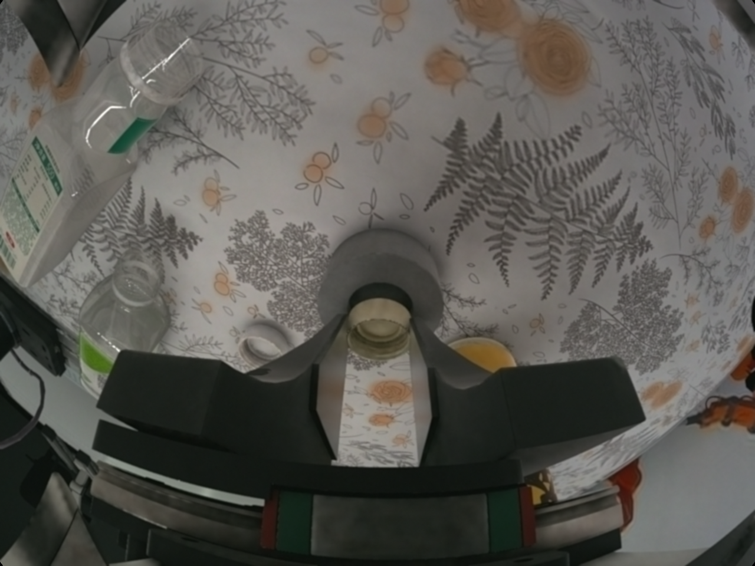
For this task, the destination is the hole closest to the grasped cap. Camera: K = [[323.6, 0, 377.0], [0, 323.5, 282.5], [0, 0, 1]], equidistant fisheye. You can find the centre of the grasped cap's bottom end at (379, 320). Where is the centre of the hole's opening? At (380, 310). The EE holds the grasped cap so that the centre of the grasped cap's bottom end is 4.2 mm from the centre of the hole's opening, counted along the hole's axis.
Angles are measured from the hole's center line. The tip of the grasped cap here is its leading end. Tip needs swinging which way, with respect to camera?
Away from the camera.
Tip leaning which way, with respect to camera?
Toward the camera.
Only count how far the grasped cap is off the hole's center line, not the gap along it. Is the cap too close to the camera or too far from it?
Too far
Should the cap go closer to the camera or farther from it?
Closer
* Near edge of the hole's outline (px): (381, 282)
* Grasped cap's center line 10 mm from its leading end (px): (379, 336)
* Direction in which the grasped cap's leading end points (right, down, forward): [0.03, -0.64, 0.76]
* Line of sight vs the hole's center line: 37°
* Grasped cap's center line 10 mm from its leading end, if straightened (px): (379, 334)
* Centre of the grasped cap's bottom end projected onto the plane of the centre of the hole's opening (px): (380, 315)
